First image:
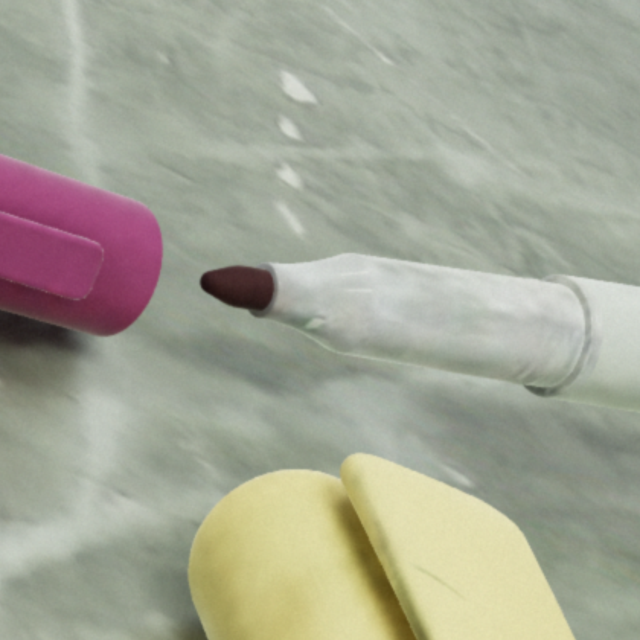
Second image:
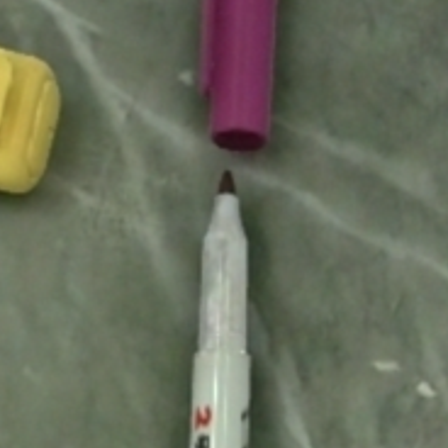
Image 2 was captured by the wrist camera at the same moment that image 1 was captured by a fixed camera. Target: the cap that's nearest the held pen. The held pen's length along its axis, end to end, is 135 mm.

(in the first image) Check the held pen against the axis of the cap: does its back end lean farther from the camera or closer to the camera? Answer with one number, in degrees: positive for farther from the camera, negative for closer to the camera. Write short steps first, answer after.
Leading end at [202, 280]
30 mm back along its center line: [501, 327]
If it were straight, that would be at [482, 367]
The difference has a component of 8.9 px closer to the camera
At about 8.48 px/mm, that's 8.9 / 8.48 = 1.0 mm
Its back end leans asin(1.0 / 30) = 2° that way, so its leading end points farther from the camera
Answer: -2

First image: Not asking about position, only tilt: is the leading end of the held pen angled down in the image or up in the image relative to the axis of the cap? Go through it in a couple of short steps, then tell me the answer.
Leading end at [202, 280]
30 mm back along its center line: [501, 327]
If it were straight, that would be at [482, 367]
The difference has a component of 43.6 px up in the image
At about 12.56 px/mm, that's 43.6 / 12.56 = 3.5 mm
Its back end leans asin(3.5 / 30) = 7° that way, so its leading end points down in the image
Answer: down

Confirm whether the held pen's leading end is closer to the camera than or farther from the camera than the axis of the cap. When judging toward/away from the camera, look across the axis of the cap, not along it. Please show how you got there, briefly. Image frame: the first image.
The first image: leading end at [202, 280], cap at [116, 268]
The second image: leading end at [227, 170], cap at [239, 140]
Let g be the gap along the axis, d the offset away from the first image's camera, and s the offset downward in the first image
s ≈ -1.1 mm
In the first image it looks 6.6 mm out along the axis: 0.79 g - 0.62 d = 6.6
In the second image it looks -1.9 mm across the axis (right is positive): 0.92 d - 0.4 s = -1.9
Solving: g = 6.4 mm, d = -2.5 mm
Answer: closer

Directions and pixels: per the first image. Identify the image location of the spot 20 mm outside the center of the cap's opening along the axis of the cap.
[308, 327]

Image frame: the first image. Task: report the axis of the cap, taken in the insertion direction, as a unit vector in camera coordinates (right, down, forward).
[-0.78, -0.23, -0.58]

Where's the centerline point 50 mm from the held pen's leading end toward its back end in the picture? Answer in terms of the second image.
[219, 437]

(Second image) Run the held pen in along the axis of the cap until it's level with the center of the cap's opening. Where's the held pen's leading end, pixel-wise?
[228, 135]

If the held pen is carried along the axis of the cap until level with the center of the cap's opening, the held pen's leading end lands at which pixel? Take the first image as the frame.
[141, 261]

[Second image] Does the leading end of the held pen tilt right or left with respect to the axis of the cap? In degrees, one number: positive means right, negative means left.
-1
